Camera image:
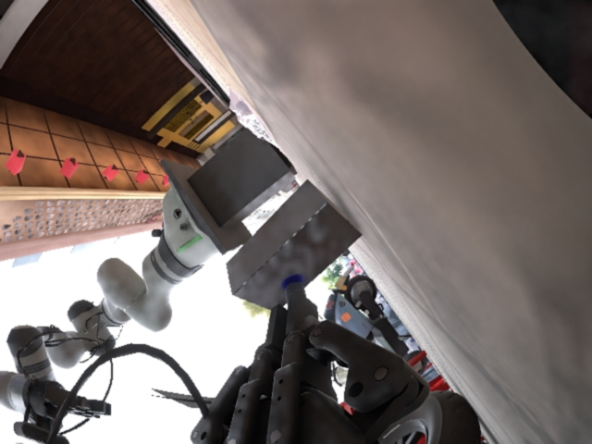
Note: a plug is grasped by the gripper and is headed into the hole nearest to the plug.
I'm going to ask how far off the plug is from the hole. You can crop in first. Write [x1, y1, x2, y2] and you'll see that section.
[250, 230, 350, 330]
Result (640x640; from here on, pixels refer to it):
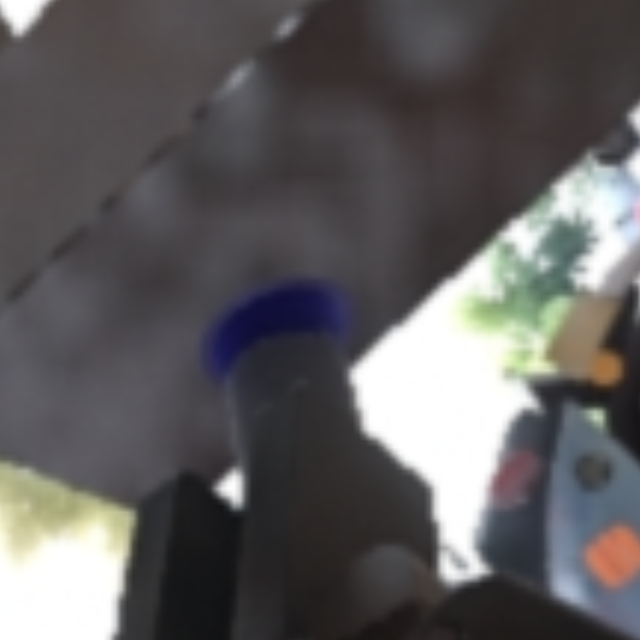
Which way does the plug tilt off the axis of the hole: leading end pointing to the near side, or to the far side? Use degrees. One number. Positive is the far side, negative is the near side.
4
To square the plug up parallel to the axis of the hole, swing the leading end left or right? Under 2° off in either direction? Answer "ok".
Left
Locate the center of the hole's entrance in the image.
(278, 336)
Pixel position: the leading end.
(287, 363)
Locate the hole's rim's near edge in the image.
(260, 295)
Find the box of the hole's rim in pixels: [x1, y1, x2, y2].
[212, 287, 343, 383]
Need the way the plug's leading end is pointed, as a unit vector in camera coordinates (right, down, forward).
[-0.13, -0.55, 0.82]
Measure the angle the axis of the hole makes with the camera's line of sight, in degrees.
51°
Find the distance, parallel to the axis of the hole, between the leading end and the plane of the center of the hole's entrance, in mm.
3 mm
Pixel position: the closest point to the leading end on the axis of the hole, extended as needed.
(286, 354)
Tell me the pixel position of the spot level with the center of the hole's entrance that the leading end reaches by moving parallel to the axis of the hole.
(279, 345)
